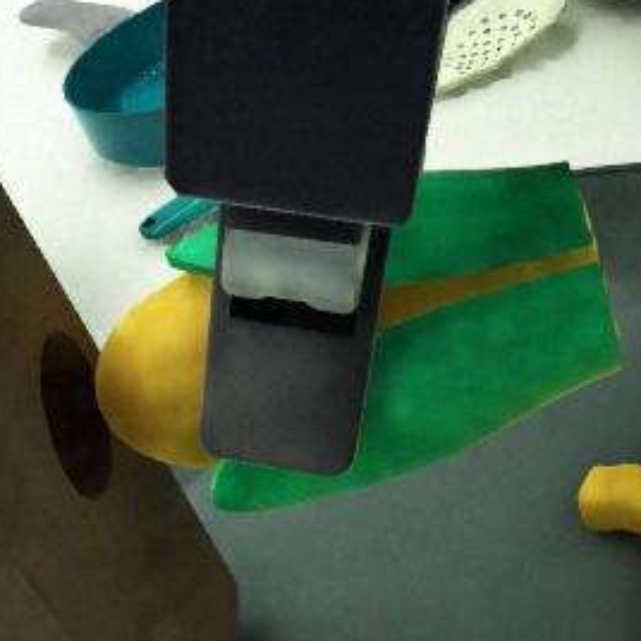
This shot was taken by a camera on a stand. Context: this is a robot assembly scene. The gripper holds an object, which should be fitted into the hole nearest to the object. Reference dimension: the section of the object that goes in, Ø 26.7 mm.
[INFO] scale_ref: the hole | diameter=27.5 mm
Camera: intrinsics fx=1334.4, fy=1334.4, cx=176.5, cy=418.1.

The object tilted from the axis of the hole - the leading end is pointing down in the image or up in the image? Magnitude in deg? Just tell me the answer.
down, 3°

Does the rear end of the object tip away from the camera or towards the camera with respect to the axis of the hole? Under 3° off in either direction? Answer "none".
none

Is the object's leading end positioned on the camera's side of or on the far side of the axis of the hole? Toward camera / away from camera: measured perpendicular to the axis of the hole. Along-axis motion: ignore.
far side

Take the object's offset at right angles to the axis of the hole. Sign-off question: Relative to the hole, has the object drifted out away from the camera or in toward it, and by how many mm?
Out away from the camera, 3.8 mm

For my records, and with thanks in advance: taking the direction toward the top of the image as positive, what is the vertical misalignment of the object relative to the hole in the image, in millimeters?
+0.9 mm

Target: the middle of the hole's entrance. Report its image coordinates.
(77, 415)

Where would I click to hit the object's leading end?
(101, 403)

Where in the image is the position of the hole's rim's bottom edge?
(98, 501)

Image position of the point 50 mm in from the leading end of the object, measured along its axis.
(405, 308)

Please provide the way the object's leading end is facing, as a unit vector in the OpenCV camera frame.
[-0.92, 0.28, 0.27]

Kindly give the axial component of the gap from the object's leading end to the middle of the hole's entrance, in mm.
3.1 mm

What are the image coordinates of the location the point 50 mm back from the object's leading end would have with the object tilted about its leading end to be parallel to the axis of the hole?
(410, 328)

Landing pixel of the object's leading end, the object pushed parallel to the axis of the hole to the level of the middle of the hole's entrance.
(84, 407)
